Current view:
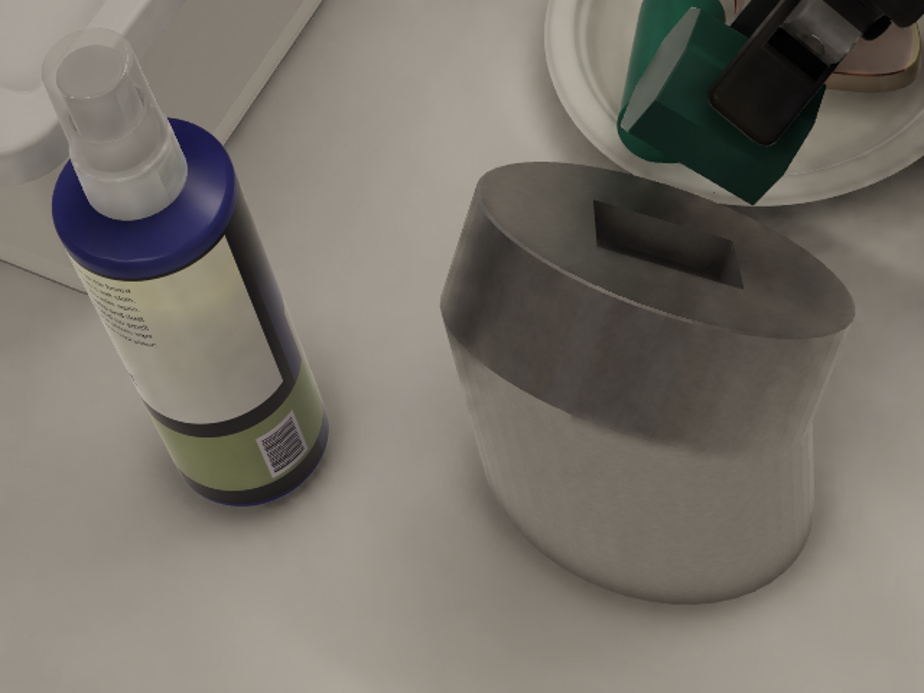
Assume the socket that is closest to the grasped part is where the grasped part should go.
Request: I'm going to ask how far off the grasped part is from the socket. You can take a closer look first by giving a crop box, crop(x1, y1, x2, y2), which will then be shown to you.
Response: crop(530, 60, 820, 350)
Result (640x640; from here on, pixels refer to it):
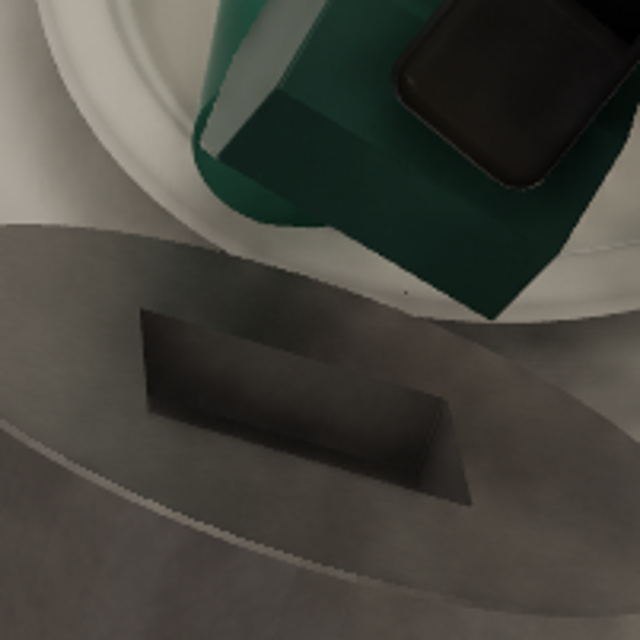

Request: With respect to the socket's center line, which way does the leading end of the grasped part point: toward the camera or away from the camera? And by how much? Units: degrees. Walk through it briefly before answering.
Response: If it were straight, the grasped part would be seen about 74° from end-on
It's seen about 89° from end-on
Its back end leans 89 - 74 = 15° away from the camera, so its leading end points toward the camera
So: toward, 15°

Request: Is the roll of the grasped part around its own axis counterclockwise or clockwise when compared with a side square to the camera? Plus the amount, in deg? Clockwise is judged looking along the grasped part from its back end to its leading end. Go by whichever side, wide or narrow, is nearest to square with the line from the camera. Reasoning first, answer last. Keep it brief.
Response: Across its leading end, its midline runs from (206, 151) to (481, 314)
Square to the camera, that would run from (204, 149) to (484, 317)
So it's rolled about 12° counterclockwise
So: counterclockwise, 12°

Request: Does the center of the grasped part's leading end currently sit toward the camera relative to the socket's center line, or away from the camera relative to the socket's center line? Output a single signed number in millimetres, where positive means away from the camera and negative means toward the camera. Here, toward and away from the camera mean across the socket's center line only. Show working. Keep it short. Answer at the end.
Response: Leading end at (344, 233), socket at (302, 405)
Gap along the axis ≈ 22.0 mm
Pushed straight in, it lands at (287, 392)
Its miss has a component of 7.1 px away from the camera
Scale that way ≈ 2.46 px/mm
Offset = 7.1 / 2.46 = 2.9 mm
So: +2.9

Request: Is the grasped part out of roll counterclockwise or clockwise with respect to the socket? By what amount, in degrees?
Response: 0°

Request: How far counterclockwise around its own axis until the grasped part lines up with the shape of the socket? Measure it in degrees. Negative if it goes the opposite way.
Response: 0
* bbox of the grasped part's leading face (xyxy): [196, 143, 495, 324]
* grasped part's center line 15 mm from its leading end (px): (407, 128)
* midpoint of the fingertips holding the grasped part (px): (420, 134)
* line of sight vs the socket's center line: 72°
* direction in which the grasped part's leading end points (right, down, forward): [-0.51, 0.85, 0.14]
